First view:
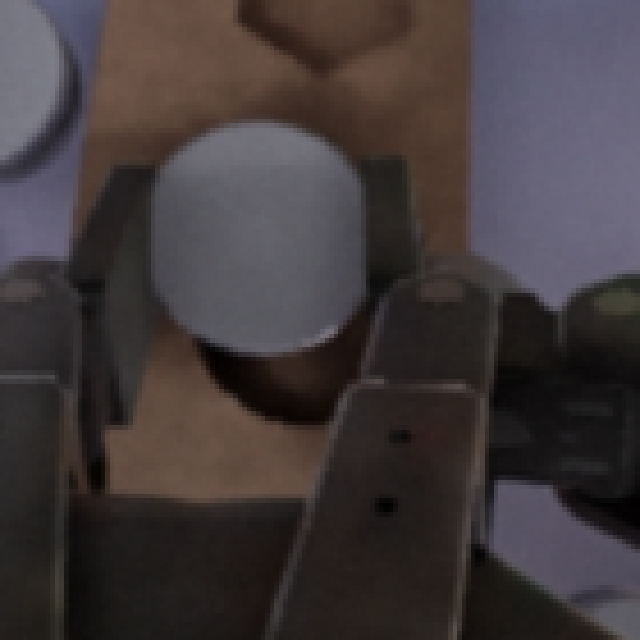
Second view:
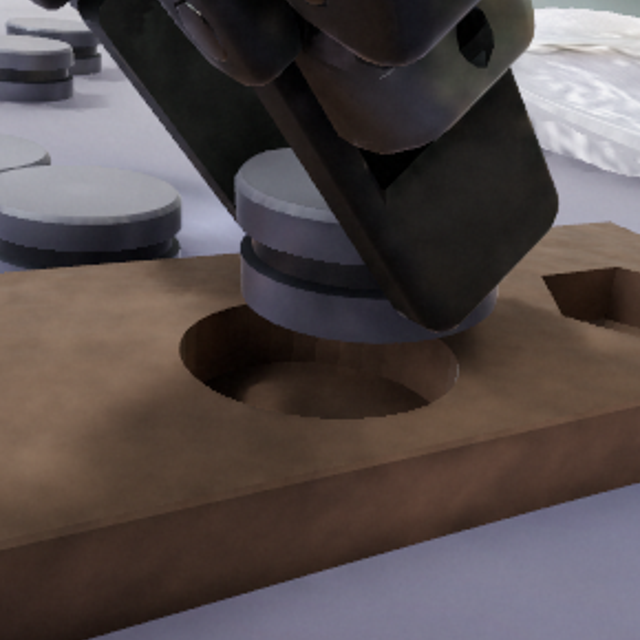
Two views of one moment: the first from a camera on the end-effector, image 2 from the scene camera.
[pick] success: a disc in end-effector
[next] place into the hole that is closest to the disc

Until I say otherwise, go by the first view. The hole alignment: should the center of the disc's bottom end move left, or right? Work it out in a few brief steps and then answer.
Leading end at (268, 247), hole at (303, 315)
Gap along the axis ≈ 4.4 mm
Pushed straight in, it lands at (271, 252)
Its miss has a component of 34.4 px left
Scale that way ≈ 6.46 px/mm
Offset = 34.4 / 6.46 = 5.3 mm
Answer: right
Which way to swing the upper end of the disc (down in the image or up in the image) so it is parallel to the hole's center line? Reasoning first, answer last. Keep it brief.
Leading end at (268, 247)
10 mm back along its center line: (261, 239)
If it were straight, that would be at (262, 234)
The difference has a component of 4.8 px down in the image
At about 6.6 px/mm, that's 4.8 / 6.6 = 0.7 mm
Its upper end leans asin(0.7 / 10) = 4° that way, so its leading end points up in the image
Answer: up
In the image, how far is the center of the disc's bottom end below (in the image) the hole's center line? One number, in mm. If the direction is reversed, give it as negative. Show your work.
Leading end at (268, 247), hole at (303, 315)
Gap along the axis ≈ 4.4 mm
Pushed straight in, it lands at (271, 252)
Its miss has a component of 62.4 px up in the image
Scale that way ≈ 6.16 px/mm
Offset = 62.4 / 6.16 = 10.1 mm
Answer: -10.1
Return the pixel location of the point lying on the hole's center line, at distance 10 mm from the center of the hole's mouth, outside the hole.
(298, 307)
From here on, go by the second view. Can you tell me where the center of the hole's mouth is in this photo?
(320, 352)
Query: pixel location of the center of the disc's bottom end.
(369, 294)
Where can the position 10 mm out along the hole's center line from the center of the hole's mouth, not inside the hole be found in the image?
(327, 275)
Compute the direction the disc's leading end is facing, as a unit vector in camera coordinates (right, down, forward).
[-0.04, 0.84, 0.55]
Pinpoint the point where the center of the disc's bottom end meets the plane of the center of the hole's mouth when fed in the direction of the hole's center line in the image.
(365, 325)
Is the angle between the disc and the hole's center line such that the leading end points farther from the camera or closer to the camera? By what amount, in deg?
2 degrees farther
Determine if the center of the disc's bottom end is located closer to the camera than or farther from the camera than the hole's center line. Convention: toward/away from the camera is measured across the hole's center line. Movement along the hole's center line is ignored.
farther
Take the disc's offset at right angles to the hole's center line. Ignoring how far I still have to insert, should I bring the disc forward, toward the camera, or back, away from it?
I should bring it forward.
